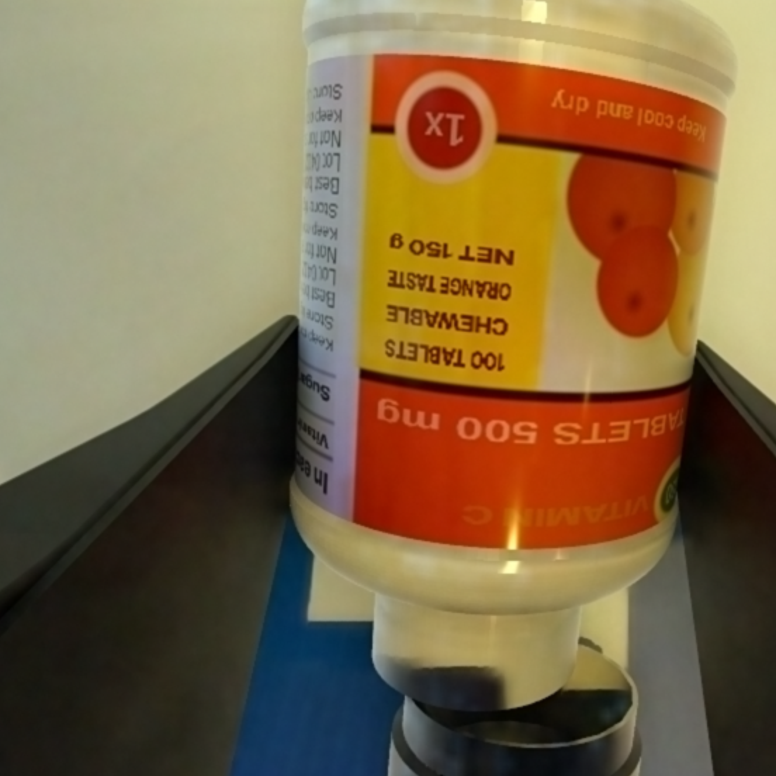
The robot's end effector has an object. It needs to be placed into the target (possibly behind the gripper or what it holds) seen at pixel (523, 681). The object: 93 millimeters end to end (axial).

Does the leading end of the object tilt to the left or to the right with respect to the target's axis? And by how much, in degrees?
1° right
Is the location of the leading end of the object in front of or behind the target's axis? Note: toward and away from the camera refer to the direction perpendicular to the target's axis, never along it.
Behind
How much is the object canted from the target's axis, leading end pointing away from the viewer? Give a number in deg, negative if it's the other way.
+5
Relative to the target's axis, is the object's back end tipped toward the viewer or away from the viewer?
Toward
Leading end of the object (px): (475, 650)
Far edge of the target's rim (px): (525, 634)
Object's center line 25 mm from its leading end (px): (488, 502)
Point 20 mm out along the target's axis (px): (536, 560)
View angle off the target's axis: 63°
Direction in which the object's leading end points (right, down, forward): [-0.10, 0.97, 0.21]
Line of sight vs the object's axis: 60°
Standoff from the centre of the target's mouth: 0.37 cm
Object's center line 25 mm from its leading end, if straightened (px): (490, 498)
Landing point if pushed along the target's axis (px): (473, 672)
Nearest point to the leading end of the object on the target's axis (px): (526, 659)
